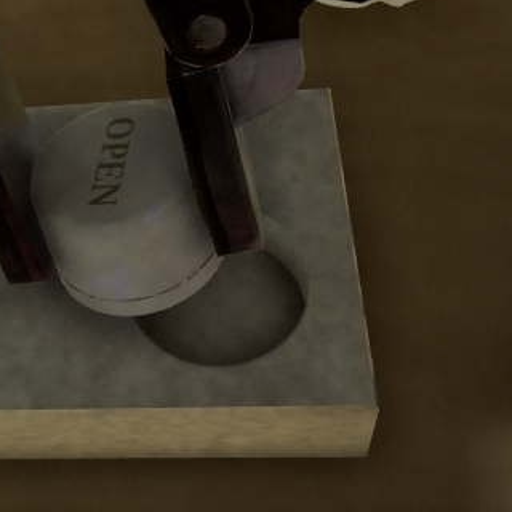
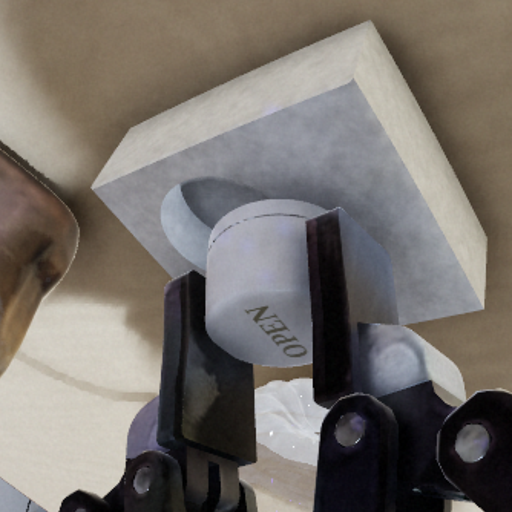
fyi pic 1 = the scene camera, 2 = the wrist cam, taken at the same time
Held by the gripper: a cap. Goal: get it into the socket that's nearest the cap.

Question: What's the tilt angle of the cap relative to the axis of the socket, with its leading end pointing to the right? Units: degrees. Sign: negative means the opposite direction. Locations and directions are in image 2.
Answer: -14
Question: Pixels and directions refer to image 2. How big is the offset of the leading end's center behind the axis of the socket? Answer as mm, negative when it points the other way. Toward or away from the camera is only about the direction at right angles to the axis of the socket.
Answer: -5.8
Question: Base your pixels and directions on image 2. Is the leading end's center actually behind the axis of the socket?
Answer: No
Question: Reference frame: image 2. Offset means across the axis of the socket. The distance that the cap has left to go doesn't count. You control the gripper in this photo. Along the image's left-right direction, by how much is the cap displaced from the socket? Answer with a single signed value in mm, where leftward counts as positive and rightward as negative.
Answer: -12.5 mm
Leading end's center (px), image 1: [141, 244]
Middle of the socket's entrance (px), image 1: [215, 280]
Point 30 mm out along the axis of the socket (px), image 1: [208, 187]
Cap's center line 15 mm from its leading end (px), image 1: [120, 186]
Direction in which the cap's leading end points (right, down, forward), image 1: [0.28, 0.72, 0.63]
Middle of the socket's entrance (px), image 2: [226, 231]
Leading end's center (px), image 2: [280, 248]
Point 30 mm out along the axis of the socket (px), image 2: [182, 336]
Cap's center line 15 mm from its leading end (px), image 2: [279, 306]
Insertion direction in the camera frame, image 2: [0.25, -0.71, 0.66]
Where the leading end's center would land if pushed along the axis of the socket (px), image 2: [285, 235]
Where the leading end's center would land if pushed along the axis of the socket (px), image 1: [143, 255]
